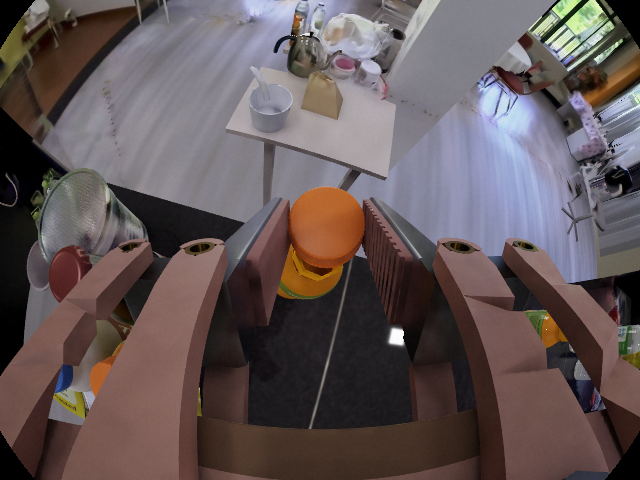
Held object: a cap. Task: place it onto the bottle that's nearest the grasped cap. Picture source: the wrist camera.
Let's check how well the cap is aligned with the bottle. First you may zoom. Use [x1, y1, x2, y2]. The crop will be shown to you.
[270, 160, 410, 300]
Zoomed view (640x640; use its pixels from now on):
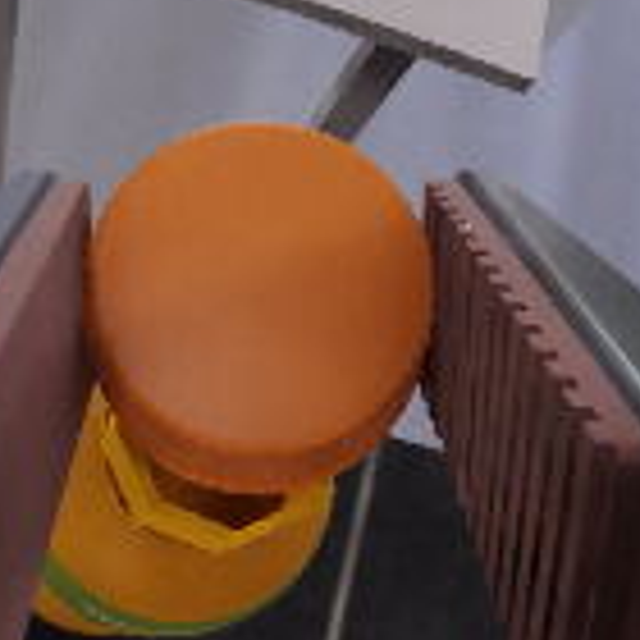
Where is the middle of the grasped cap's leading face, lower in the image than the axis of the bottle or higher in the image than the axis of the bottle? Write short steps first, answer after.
Leading end at (257, 330), bottle at (235, 423)
Gap along the axis ≈ 17.7 mm
Pushed straight on, it lands at (220, 369)
Its miss has a component of 54.1 px up in the image
Scale that way ≈ 8.83 px/mm
Offset = 54.1 / 8.83 = 6.1 mm
Answer: Higher
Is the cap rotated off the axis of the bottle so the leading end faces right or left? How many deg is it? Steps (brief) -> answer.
Leading end at (257, 330)
10 mm back along its center line: (258, 302)
If it were straight, that would be at (283, 302)
The difference has a component of 24.6 px left
At about 10.93 px/mm, that's 24.6 / 10.93 = 2.3 mm
Its tail end leans asin(2.3 / 10) = 13° that way, so its leading end points right
Answer: Right, 13 degrees
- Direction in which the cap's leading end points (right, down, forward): [0.02, 0.22, 0.98]
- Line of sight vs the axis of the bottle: 16 degrees
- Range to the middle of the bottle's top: 13.0 cm
